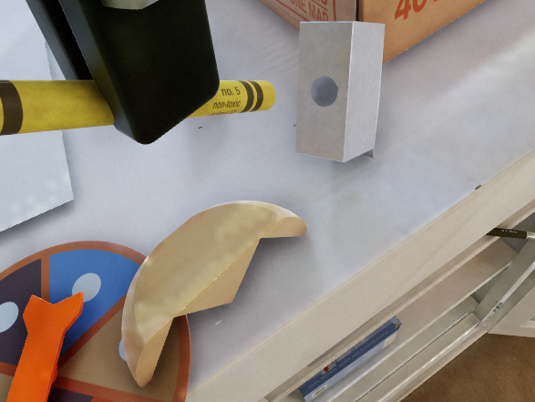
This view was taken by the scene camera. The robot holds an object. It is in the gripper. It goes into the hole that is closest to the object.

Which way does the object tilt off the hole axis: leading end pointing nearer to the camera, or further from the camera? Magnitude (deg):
further, 2°
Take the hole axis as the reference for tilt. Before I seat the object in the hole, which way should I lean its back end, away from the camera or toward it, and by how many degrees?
Away from the camera, by 2 degrees.
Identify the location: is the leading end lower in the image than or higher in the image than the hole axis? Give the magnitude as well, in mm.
higher, 1.8 mm
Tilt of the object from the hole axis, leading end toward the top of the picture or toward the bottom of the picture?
down
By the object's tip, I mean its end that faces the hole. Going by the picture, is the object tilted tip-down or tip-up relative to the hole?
tip-down
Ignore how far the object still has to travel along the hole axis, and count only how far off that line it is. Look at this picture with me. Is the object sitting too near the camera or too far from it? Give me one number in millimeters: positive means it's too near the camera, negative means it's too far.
+1.0 mm
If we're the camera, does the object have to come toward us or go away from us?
away from us
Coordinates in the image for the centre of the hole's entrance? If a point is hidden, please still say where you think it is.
(323, 91)
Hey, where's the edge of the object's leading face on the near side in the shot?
(276, 93)
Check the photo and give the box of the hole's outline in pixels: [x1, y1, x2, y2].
[310, 75, 337, 106]
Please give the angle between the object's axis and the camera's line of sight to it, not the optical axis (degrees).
36°
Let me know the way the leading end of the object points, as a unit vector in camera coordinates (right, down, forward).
[0.57, -0.18, 0.80]
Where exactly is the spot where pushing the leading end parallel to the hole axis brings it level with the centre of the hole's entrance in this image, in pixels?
(325, 85)
